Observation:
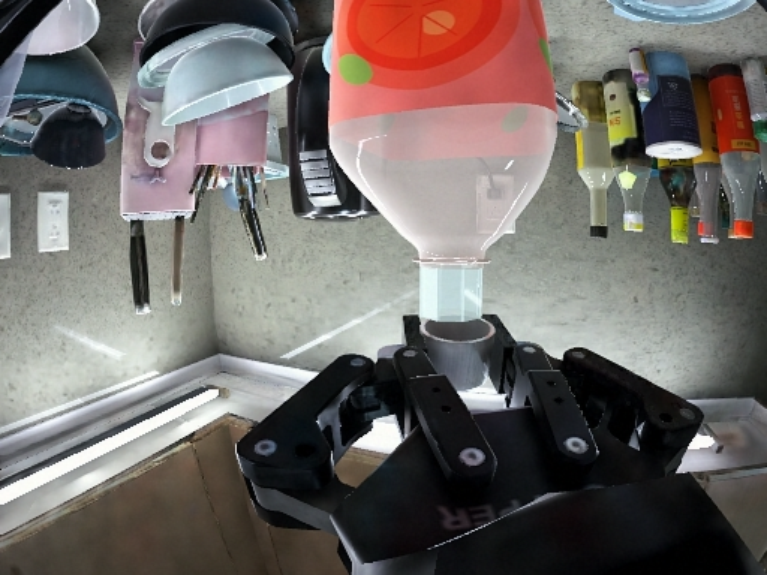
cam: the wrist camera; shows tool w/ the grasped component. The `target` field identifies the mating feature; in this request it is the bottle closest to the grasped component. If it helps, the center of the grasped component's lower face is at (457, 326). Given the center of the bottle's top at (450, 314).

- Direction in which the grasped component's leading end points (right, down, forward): [-0.01, -0.96, -0.29]
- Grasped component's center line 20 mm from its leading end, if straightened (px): (455, 371)
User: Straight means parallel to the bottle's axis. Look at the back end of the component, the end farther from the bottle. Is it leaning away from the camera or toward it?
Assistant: Away
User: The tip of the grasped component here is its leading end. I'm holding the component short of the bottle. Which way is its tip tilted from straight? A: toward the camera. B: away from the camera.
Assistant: A
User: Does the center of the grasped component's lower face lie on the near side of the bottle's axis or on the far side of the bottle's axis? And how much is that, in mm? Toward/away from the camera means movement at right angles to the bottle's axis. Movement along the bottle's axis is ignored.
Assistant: Unclear from this view: somewhere between 8.0 mm to the near side and 5.0 mm to the far side. I'd look again from closer, or from another side.
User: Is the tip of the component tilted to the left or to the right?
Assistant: The tip is tilted to the right.
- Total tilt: 9°
